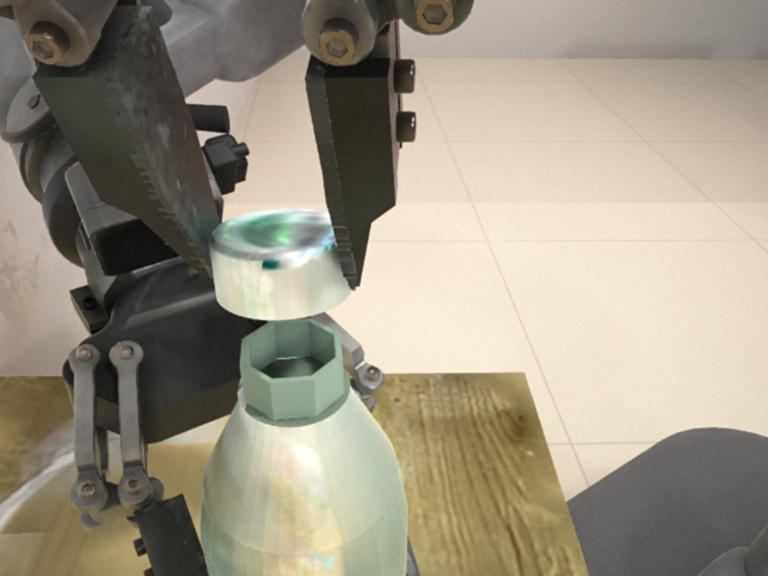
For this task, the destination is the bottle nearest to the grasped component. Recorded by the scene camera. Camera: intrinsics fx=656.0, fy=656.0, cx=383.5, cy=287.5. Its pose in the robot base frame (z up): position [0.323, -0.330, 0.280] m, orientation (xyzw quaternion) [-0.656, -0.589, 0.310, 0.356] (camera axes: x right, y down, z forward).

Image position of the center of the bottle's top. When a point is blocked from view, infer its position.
[291, 348]
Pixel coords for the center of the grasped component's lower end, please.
[285, 290]
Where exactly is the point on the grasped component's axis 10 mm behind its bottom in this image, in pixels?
[281, 248]
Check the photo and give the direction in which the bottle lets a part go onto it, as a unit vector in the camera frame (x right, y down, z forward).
[-0.01, 0.83, 0.55]
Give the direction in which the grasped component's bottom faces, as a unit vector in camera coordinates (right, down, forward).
[0.01, 0.90, 0.43]
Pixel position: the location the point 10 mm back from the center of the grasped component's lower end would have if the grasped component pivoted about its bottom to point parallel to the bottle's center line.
[282, 251]
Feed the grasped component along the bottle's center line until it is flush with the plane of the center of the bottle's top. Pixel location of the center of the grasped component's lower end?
[289, 346]
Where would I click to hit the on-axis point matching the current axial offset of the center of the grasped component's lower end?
[286, 291]
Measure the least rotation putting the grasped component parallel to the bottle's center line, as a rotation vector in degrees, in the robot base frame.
[0, 9, 0]
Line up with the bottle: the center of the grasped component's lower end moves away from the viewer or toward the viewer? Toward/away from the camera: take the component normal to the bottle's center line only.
Toward
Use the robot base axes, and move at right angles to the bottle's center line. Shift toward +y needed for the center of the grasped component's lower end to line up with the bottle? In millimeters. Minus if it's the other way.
+0.3
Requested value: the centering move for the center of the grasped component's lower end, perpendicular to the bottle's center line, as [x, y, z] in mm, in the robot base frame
[0.6, 0.3, 0.0]
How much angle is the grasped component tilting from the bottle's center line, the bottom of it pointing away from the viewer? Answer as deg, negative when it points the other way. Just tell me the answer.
-8.6
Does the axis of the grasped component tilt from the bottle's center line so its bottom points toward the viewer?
Yes
